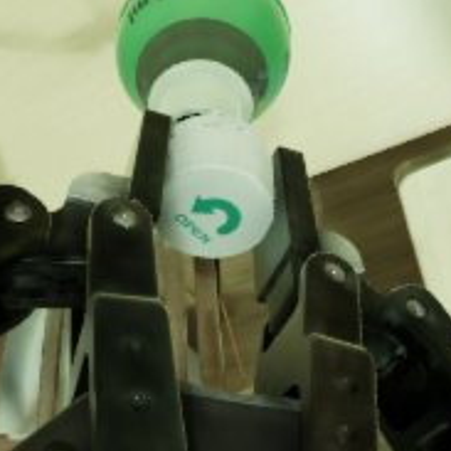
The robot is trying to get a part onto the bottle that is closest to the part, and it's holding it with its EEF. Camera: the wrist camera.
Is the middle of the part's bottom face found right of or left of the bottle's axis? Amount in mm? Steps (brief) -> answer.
Leading end at (213, 163), bottle at (198, 146)
Gap along the axis ≈ 10.6 mm
Pushed straight on, it lands at (213, 139)
Its miss has a component of 14.3 px right
Scale that way ≈ 3.59 px/mm
Offset = 14.3 / 3.59 = 4.0 mm
Answer: Right, 4.0 mm
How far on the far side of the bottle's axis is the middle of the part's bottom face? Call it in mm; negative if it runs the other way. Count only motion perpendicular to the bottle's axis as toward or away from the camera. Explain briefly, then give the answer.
Leading end at (213, 163), bottle at (198, 146)
Gap along the axis ≈ 10.6 mm
Pushed straight on, it lands at (213, 139)
Its miss has a component of 6.5 px toward the camera
Scale that way ≈ 2.94 px/mm
Offset = 6.5 / 2.94 = 2.2 mm
Answer: -2.2
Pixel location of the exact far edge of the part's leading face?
(211, 206)
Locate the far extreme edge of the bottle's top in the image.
(198, 181)
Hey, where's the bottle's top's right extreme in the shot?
(244, 147)
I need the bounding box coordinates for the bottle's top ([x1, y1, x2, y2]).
[153, 107, 244, 181]
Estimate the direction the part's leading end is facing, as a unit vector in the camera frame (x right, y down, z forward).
[-0.04, -0.57, 0.82]
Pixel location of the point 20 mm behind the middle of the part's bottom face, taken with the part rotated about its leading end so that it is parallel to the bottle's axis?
(212, 214)
